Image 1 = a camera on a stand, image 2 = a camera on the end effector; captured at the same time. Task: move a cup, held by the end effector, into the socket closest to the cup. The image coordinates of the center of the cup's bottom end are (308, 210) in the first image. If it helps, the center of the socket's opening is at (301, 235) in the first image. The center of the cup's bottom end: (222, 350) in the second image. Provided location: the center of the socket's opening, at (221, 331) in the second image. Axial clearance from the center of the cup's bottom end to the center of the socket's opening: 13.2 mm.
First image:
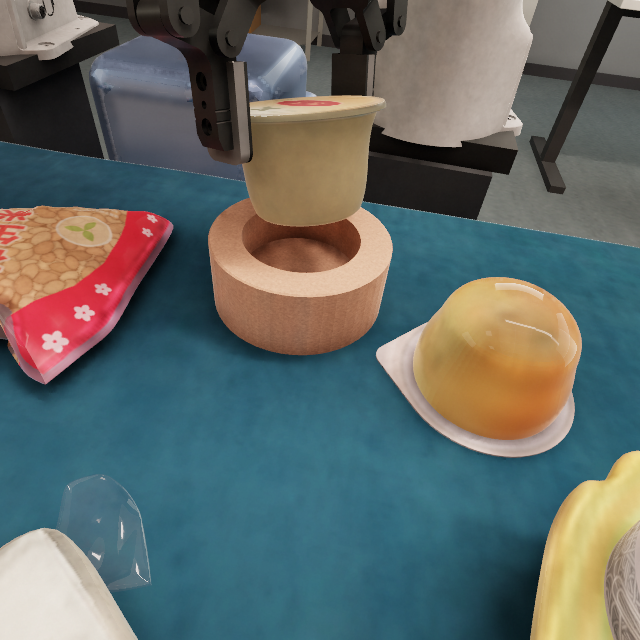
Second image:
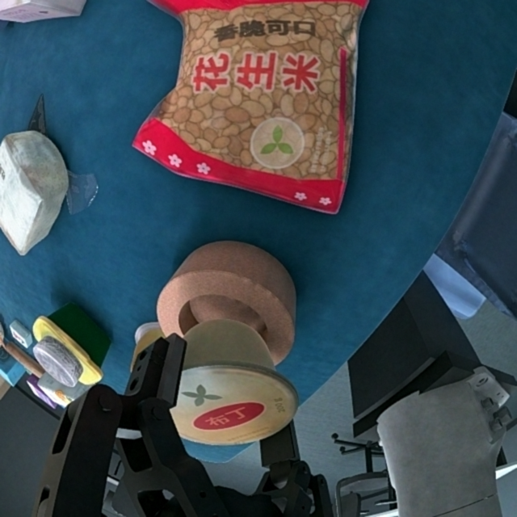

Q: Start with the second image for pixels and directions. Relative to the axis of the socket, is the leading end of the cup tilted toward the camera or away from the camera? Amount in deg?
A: away, 9°
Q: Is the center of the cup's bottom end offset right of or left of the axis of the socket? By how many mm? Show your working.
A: Leading end at (222, 350), socket at (221, 331)
Gap along the axis ≈ 13.2 mm
Pushed straight in, it lands at (227, 336)
Its miss has a component of 6.3 px right
Scale that way ≈ 1.47 px/mm
Offset = 6.3 / 1.47 = 4.3 mm
=> right, 4.3 mm
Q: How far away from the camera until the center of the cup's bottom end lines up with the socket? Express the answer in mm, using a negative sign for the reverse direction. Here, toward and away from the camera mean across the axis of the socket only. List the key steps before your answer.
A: The second image: leading end at (222, 350), socket at (221, 331)
The first image: leading end at (308, 210), socket at (301, 235)
Let g be the gap along the axis, d the offset away from the second image's camera, and s the offset to the right in the second image
s ≈ 4.3 mm
In the second image it looks 11.2 mm out along the axis: 0.74 g + 0.68 d - 0.01 s = 11.2
In the first image it looks 2.8 mm across the axis (right is positive): 0.99 d + 0.13 s = 2.8
Solving: g = 13.1 mm, d = 2.3 mm
=> -2.3
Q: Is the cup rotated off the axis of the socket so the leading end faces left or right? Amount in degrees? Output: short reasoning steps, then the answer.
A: Leading end at (222, 350)
50 mm back along its center line: (224, 414)
If it were straight, that would be at (200, 416)
The difference has a component of 20.8 px right
At about 1.94 px/mm, that's 20.8 / 1.94 = 10.7 mm
Its back end leans asin(10.7 / 50) = 12° that way, so its leading end points left
=> left, 12°
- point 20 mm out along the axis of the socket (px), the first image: (303, 201)
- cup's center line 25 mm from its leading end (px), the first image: (305, 160)
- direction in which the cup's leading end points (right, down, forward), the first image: [0.05, 0.86, 0.51]
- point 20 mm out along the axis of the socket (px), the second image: (214, 353)
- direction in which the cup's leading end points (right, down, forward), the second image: [-0.12, -0.40, 0.91]
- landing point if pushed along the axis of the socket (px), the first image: (307, 231)
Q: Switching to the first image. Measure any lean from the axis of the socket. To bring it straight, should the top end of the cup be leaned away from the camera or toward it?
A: Lean it 14 degrees toward the camera.
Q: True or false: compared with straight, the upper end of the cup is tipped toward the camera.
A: False
